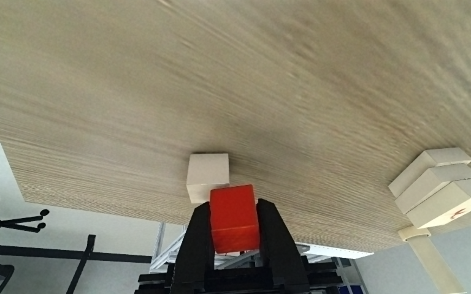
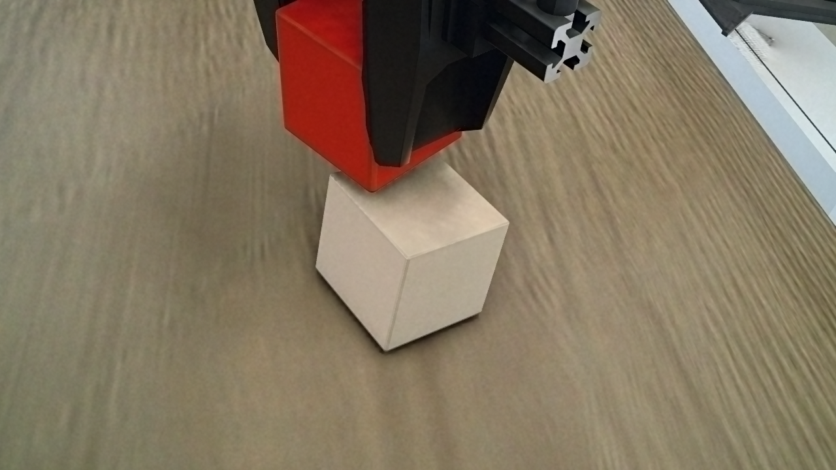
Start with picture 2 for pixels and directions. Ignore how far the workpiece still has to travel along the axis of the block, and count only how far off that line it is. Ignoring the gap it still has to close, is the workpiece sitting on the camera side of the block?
No
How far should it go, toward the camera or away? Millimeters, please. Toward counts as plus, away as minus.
+12.8 mm
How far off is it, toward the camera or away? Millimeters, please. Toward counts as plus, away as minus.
-12.8 mm
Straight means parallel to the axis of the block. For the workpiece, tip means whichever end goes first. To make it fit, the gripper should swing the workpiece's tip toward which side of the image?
Left
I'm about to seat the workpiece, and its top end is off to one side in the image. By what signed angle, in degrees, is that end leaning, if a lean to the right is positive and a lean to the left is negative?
-7°
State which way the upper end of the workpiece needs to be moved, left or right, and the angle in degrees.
Right, 7 degrees
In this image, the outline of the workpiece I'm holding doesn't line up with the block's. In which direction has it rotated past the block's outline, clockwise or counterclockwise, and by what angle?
Counterclockwise, 10°.
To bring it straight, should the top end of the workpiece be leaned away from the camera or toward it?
Lean it 8 degrees away from the camera.
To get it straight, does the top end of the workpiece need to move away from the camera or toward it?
Away
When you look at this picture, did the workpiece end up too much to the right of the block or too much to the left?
left
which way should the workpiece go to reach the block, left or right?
right
